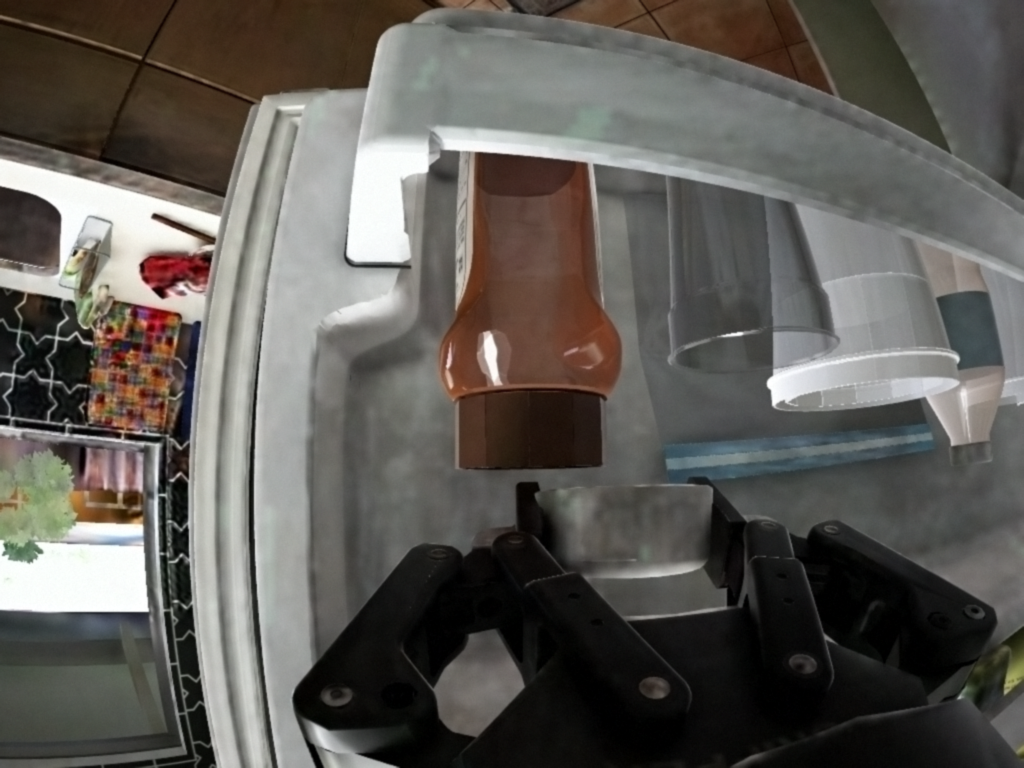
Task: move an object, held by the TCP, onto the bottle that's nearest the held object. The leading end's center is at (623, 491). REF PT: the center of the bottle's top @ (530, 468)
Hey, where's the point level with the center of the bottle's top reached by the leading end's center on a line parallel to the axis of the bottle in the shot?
(623, 465)

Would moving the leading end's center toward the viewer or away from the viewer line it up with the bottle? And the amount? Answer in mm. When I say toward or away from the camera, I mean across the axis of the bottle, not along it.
Hard to tell from this view: somewhere between 9.0 mm toward and 5.0 mm away. I'd look again from closer, or from another side.

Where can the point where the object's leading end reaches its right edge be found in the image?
(710, 488)

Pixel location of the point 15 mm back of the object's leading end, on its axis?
(624, 540)

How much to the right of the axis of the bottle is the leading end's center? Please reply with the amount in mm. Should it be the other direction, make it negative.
28.5

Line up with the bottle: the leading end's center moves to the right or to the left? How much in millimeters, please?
28.5 mm left

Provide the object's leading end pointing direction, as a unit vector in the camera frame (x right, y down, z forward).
[0.01, -0.96, 0.27]

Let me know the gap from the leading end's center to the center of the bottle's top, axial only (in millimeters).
7.8

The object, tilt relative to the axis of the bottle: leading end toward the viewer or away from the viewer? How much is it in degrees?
6° away

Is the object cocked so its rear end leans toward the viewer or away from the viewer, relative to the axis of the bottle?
toward
